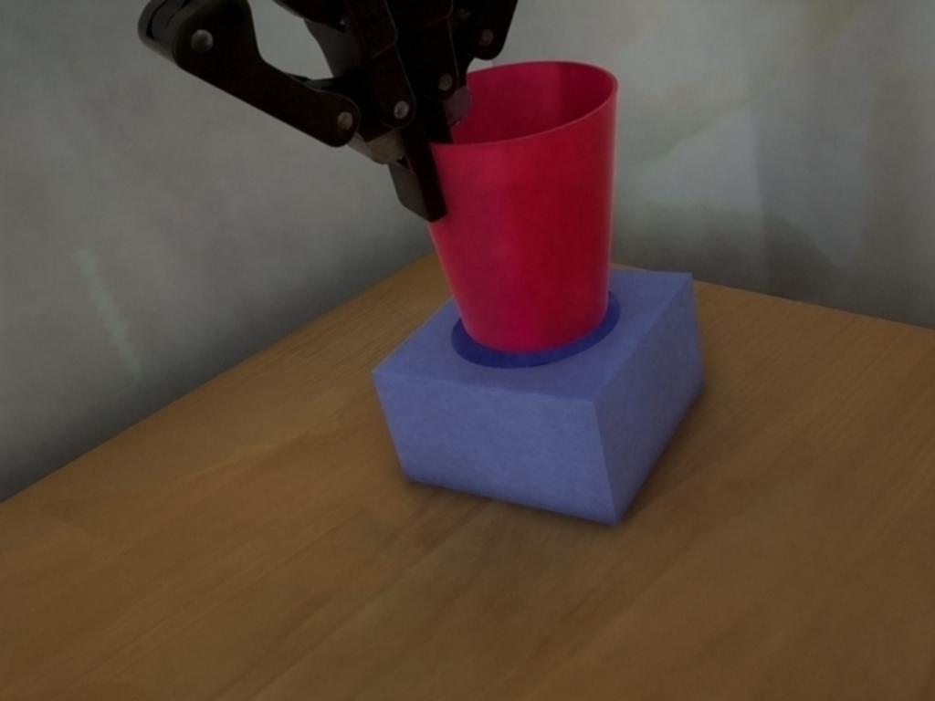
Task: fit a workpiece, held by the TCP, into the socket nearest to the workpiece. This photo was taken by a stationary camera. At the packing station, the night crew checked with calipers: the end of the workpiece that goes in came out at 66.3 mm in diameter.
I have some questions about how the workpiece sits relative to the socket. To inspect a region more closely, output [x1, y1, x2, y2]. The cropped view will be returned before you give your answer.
[230, 20, 680, 470]
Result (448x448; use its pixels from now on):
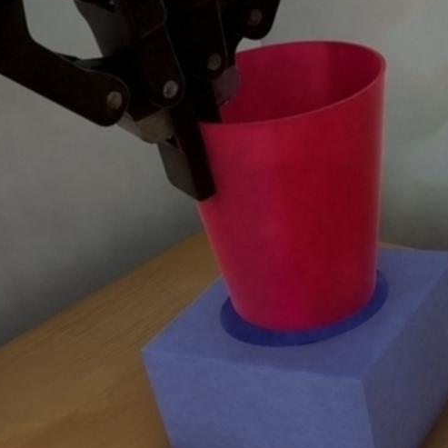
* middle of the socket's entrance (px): (303, 299)
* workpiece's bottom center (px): (303, 289)
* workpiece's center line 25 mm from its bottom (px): (294, 233)
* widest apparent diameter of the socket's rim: 172 px
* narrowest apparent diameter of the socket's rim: 81 px
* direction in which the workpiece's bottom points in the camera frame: [0.17, 0.82, 0.55]
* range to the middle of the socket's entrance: 36.0 cm
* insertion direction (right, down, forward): [0.22, 0.84, 0.49]
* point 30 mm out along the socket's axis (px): (288, 231)
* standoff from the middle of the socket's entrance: 4 mm
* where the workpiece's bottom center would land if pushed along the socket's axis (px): (305, 298)
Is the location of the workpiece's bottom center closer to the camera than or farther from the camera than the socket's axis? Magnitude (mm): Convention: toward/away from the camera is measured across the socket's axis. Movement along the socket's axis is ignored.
1 mm farther
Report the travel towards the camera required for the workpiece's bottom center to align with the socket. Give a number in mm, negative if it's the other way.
1
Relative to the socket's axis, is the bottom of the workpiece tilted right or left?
left
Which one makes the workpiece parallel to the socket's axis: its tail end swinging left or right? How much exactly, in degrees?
3° left
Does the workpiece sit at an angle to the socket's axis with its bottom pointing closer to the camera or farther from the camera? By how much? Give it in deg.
4° farther
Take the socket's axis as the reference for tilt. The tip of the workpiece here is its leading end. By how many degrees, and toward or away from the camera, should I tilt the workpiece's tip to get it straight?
4 degrees, toward the camera.
